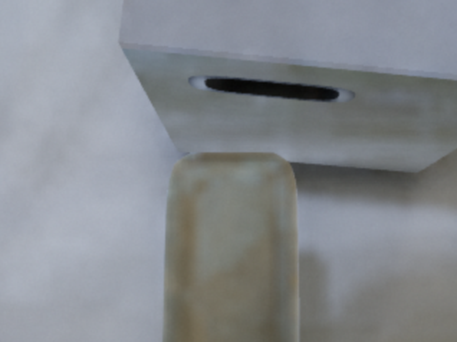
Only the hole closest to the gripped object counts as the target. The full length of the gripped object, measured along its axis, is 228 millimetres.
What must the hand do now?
Tilt the gripped object's back end 4.6 deg left, pivoting on its leading end. Move the gripped object 0.004 m right and 0.010 m away from the camera. Then push it straight in.
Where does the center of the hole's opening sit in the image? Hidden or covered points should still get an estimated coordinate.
[272, 89]
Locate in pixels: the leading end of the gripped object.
[233, 153]
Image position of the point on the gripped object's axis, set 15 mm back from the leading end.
[231, 287]
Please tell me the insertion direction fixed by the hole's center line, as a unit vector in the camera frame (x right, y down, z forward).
[0.08, -0.98, 0.18]
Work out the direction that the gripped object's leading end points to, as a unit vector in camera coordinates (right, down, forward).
[0.00, -0.98, 0.17]
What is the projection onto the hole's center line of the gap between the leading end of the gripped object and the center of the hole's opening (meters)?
0.010 m
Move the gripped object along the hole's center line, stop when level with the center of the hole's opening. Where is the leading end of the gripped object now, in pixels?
[241, 66]
